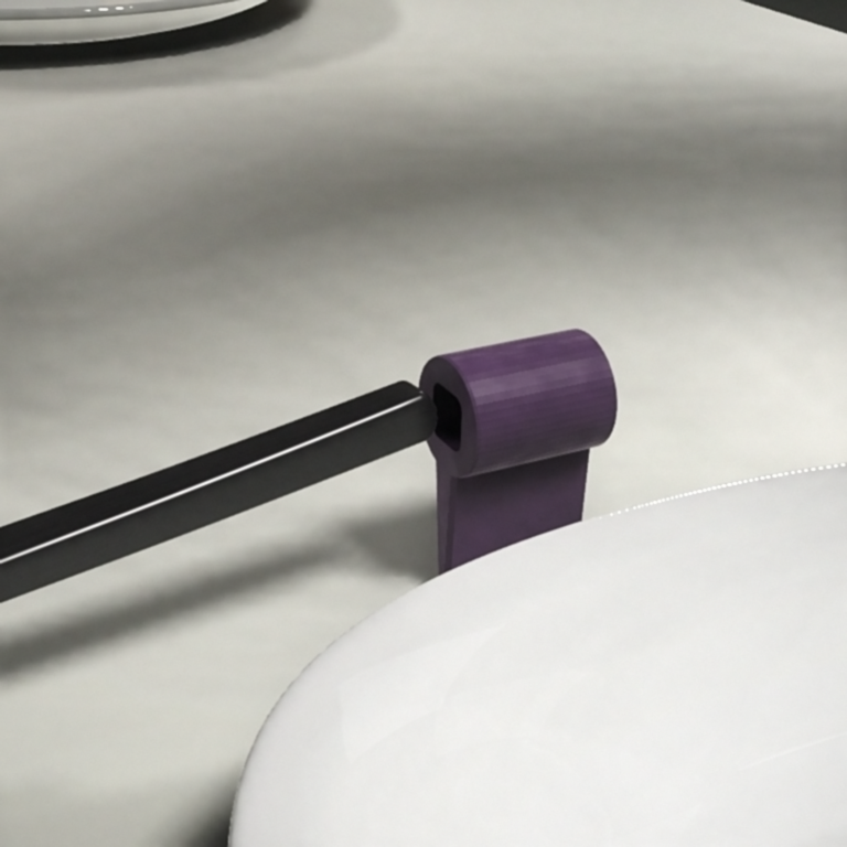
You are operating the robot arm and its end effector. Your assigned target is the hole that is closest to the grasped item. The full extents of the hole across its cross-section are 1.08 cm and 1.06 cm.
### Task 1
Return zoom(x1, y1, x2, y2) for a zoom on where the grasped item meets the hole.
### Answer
zoom(170, 210, 500, 540)
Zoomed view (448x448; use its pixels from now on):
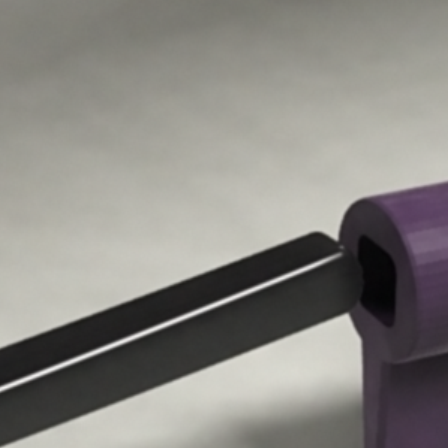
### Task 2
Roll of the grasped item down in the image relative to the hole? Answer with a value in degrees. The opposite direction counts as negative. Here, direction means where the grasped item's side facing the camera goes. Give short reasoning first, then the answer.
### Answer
Across its leading end, its midline runs from (345, 236) to (352, 293)
Matched to the hole, that would run from (346, 237) to (352, 292)
So it's rolled about 2° up in the image
Answer: -2
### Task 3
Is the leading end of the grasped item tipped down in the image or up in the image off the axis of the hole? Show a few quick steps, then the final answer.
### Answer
Leading end at (349, 265)
30 mm back along its center line: (145, 342)
If it were straight, that would be at (137, 309)
The difference has a component of 33.9 px down in the image
At about 7.98 px/mm, that's 33.9 / 7.98 = 4.2 mm
Its tail end leans asin(4.2 / 30) = 8° that way, so its leading end points up in the image
Answer: up
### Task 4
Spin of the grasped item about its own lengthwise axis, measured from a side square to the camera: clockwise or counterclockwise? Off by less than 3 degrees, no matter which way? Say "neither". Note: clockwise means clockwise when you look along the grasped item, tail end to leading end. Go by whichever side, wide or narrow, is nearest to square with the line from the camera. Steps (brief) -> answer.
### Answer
Across its leading end, its midline runs from (345, 236) to (352, 293)
Square to the camera, that would run from (338, 235) to (360, 295)
So it's rolled about 31° clockwise
Answer: clockwise
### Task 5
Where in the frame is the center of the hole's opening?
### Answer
(376, 281)
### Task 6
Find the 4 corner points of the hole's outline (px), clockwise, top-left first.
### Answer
(358, 229), (397, 260), (394, 334), (356, 301)
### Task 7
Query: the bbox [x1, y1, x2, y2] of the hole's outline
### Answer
[356, 229, 397, 334]
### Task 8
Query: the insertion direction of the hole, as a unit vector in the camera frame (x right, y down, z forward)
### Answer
[0.88, -0.19, 0.43]
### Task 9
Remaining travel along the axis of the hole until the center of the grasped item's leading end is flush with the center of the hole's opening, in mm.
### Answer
3.4 mm
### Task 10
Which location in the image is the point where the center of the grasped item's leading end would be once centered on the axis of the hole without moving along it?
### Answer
(353, 286)
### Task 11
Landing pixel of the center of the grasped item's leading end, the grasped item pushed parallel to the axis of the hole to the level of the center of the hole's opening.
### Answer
(372, 260)
